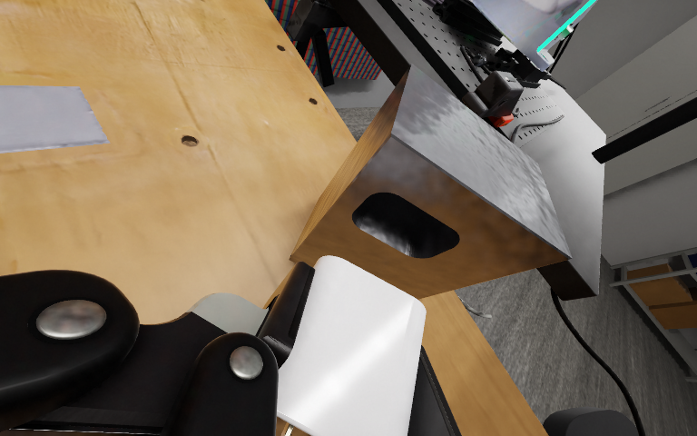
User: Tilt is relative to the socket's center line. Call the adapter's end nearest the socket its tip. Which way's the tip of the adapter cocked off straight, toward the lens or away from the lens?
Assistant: Away

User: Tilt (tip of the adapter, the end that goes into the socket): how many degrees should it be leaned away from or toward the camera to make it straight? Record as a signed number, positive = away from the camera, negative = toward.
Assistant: -7°

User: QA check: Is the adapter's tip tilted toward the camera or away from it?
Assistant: The tip is tilted 7° away from the camera.

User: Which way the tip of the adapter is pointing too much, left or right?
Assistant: It points too much to the right.

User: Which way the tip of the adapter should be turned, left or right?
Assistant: It should be turned to the left.

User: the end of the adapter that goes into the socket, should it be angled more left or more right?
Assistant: left

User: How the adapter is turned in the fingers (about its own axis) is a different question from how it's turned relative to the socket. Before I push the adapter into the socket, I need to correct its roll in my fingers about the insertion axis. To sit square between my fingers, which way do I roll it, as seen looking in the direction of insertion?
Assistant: Clockwise

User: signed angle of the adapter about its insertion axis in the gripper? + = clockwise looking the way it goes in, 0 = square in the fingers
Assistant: -12°

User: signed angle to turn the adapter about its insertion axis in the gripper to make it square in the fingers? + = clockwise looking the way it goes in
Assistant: +12°

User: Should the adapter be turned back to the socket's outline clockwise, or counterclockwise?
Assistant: clockwise

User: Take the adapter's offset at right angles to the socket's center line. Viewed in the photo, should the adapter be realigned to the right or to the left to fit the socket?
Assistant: Right

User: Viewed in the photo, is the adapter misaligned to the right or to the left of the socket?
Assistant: Left

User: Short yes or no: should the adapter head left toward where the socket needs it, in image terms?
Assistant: No

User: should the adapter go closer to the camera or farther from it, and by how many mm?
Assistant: closer to the camera, 4 mm

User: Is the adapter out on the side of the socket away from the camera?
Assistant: Yes

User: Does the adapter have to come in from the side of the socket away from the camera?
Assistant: Yes
